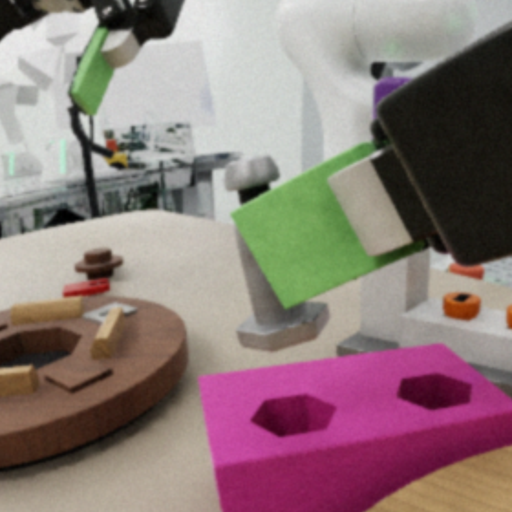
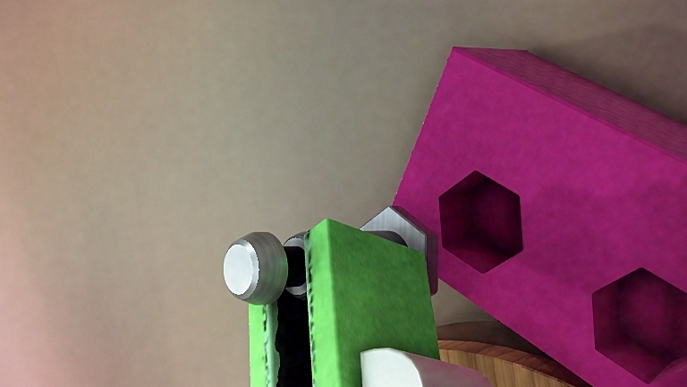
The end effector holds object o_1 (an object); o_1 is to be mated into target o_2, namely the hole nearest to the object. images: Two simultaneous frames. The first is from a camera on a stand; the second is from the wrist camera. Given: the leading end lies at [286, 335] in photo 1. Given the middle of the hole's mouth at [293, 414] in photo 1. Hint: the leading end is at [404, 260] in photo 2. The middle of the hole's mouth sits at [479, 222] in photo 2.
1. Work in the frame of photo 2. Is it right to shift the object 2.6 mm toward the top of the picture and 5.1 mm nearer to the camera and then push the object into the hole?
No. Tilt the object's tail end 10° toward the bottom of the picture and 3° nearer to the camera, pivoting on its leading end. Then make that move, and guide it straight in.
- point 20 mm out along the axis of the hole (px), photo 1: [289, 340]
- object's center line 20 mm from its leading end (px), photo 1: [266, 249]
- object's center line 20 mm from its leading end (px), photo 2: [330, 264]
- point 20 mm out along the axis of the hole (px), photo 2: [429, 238]
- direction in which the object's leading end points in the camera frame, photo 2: [0.72, 0.03, 0.69]
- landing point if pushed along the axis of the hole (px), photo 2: [464, 240]
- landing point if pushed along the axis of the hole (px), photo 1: [292, 425]
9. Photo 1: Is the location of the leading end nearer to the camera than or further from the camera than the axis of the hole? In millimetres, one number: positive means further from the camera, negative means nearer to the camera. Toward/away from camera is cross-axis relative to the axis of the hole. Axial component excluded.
-5.7
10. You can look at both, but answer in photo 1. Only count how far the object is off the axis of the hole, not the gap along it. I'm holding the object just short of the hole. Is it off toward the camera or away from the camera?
It's off toward the camera.
